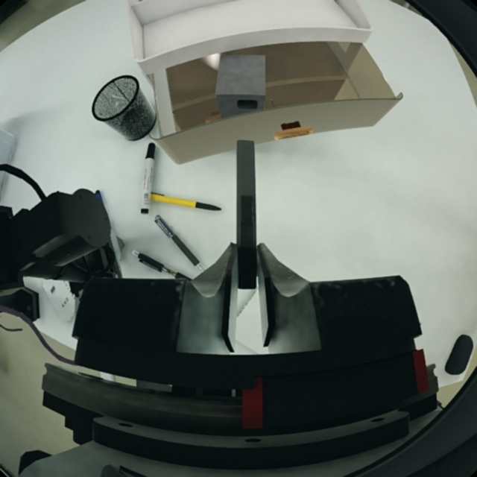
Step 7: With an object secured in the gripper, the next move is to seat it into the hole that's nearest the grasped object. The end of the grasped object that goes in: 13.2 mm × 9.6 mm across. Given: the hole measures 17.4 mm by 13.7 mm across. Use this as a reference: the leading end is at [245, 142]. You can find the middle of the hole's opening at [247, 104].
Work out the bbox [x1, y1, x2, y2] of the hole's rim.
[236, 99, 257, 109]
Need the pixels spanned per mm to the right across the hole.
1.2
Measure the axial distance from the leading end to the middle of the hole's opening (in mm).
42
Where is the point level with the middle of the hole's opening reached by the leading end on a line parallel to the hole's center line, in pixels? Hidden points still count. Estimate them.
[247, 98]
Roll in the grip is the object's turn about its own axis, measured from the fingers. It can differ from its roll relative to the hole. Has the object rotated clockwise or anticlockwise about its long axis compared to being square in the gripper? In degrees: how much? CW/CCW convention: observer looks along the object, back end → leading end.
5 deg clockwise
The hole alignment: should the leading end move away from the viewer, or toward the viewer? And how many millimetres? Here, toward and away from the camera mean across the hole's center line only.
10 mm away
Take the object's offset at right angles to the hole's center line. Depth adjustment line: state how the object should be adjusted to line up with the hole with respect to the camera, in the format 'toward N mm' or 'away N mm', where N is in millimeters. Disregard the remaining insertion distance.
away 10 mm
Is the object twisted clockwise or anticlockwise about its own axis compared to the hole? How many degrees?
7 deg clockwise
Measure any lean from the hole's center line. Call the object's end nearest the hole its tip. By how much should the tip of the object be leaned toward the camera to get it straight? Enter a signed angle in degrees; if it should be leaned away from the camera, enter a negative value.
5°
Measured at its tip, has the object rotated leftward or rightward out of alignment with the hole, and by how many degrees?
Leftward, 3°
